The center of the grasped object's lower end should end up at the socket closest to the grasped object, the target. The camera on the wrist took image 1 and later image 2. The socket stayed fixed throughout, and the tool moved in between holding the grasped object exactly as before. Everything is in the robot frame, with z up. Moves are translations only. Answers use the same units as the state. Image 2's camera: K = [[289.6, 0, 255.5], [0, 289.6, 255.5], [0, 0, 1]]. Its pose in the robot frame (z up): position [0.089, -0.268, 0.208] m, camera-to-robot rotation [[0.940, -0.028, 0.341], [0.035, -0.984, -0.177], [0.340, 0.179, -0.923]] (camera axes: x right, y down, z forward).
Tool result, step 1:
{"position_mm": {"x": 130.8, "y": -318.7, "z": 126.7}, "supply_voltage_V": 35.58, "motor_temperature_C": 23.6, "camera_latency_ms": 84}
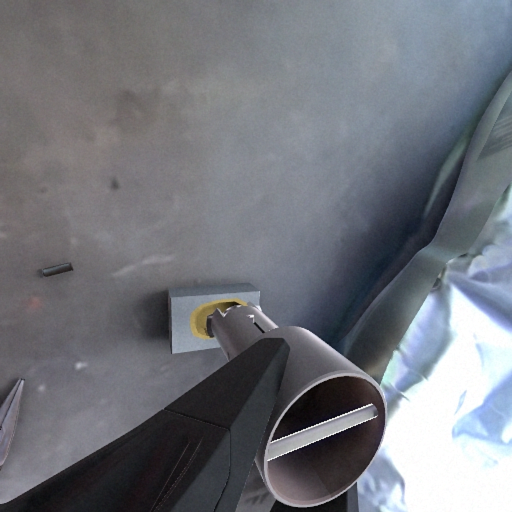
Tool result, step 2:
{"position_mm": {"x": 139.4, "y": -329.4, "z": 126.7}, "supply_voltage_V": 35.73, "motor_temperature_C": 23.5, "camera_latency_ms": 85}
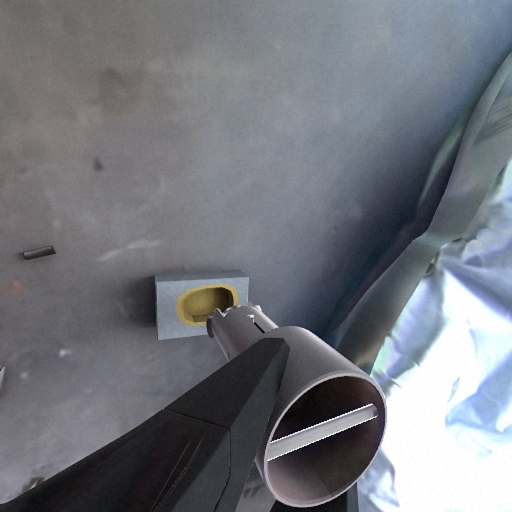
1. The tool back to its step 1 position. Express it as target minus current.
{"x": -8.6, "y": 10.7, "z": 0.0}

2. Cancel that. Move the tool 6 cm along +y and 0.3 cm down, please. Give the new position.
{"x": 139.4, "y": -269.4, "z": 123.7}
